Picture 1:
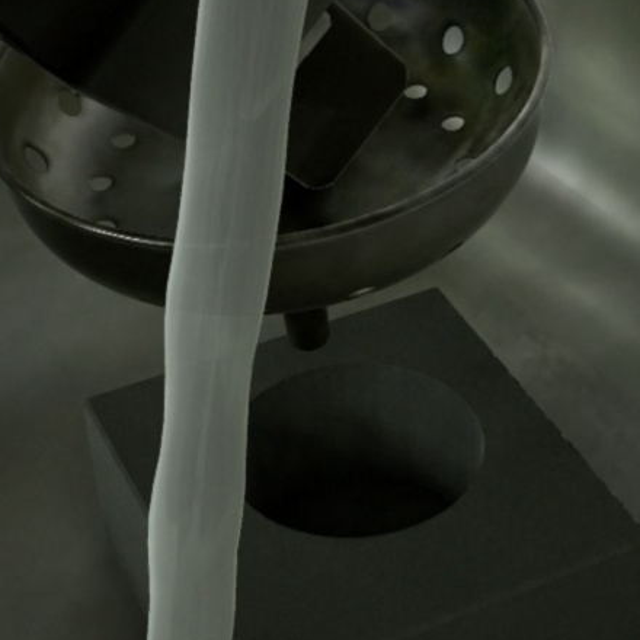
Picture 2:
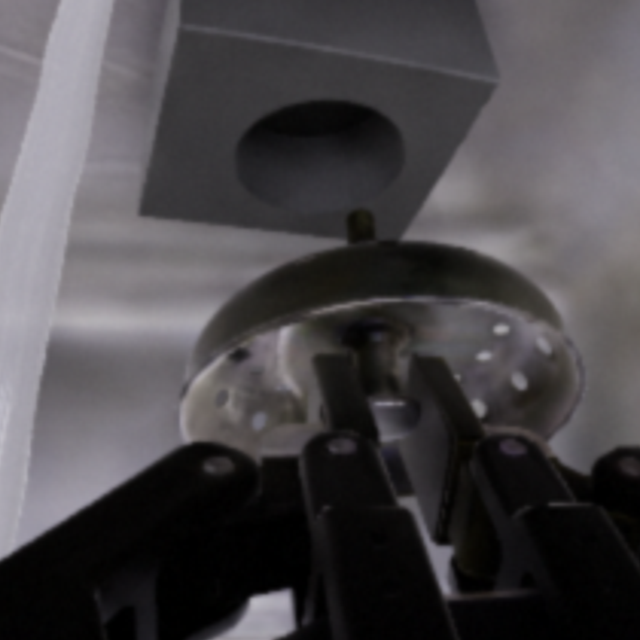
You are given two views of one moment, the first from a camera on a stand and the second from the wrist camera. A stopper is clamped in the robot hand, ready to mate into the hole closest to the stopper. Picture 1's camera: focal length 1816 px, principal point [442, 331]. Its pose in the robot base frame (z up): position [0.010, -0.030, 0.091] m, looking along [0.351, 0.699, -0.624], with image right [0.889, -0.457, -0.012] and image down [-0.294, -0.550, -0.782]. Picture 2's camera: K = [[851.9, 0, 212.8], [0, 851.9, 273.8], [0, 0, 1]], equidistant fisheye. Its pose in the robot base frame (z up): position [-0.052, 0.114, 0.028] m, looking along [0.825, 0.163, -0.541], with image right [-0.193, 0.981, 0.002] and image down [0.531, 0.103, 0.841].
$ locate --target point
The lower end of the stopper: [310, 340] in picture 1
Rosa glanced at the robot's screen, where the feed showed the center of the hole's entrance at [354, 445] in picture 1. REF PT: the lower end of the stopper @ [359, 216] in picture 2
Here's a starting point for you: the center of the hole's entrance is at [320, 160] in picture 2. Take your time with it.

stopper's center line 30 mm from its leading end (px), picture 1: [284, 188]
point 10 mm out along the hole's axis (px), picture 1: [352, 398]
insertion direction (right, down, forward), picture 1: [0.01, 0.78, 0.62]
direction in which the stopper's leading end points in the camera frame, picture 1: [0.07, 0.74, 0.67]
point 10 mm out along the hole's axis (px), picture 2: [323, 193]
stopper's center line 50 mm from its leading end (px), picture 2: [382, 412]
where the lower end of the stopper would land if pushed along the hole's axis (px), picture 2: [351, 154]
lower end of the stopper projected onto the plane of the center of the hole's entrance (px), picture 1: [316, 428]
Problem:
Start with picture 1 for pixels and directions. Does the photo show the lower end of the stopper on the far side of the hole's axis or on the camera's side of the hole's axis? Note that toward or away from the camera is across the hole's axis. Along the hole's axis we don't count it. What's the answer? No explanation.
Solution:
far side
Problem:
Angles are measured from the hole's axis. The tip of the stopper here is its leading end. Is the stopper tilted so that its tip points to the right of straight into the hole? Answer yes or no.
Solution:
yes
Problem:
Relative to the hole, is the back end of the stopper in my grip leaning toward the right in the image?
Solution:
No
